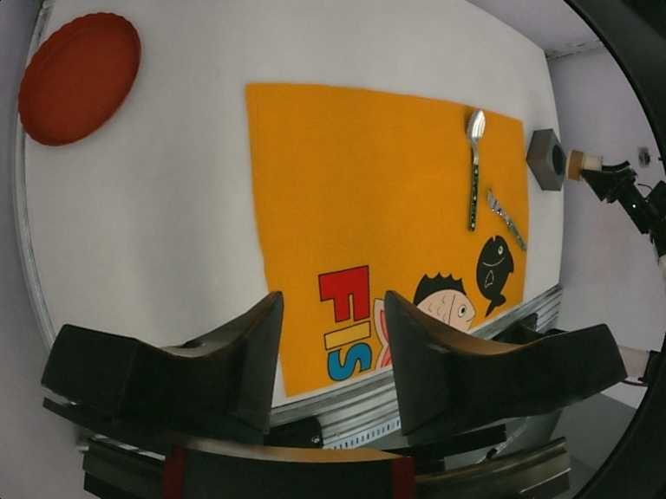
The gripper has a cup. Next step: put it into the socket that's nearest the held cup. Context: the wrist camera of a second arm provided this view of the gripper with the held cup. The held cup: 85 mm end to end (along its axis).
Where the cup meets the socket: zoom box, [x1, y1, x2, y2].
[510, 130, 610, 230]
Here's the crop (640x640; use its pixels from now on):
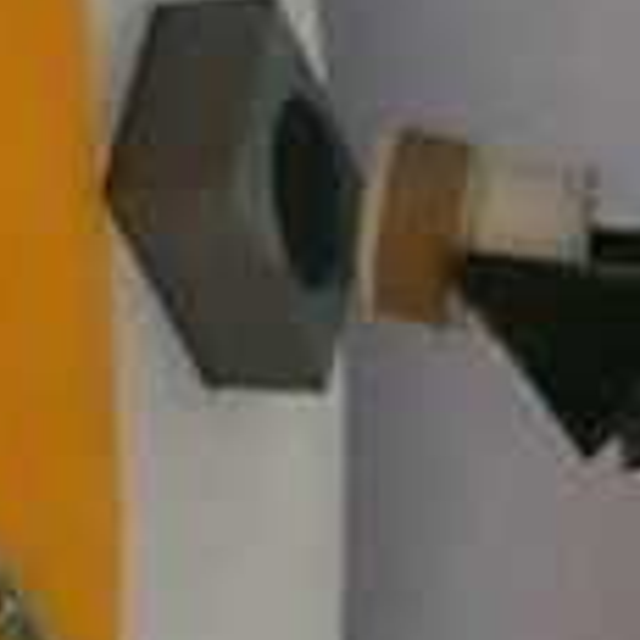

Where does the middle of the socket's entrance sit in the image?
[308, 192]

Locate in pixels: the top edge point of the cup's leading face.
[383, 127]

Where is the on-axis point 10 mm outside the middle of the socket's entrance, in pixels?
[332, 191]

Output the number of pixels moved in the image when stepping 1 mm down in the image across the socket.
2.8

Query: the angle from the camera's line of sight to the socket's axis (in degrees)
68.0

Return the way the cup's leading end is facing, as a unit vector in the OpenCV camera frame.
[-0.59, -0.35, 0.73]

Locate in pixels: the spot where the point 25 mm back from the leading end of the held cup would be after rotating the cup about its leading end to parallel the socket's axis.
[431, 211]

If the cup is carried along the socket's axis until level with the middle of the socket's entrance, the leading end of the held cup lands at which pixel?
[316, 213]

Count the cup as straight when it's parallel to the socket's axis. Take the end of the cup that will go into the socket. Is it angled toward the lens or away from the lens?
Toward the lens

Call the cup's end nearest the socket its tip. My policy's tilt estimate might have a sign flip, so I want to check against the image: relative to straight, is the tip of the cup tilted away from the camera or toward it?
The tip is tilted toward the camera.

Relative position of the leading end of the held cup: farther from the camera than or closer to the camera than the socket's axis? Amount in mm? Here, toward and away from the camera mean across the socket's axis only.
Hard to tell from this view: somewhere between 0 mm and 25 mm farther. A closer look or another angle would help.

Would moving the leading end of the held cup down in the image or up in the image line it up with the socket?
up

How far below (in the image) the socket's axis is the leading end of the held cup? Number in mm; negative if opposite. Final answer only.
8

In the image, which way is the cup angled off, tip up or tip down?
Tip up
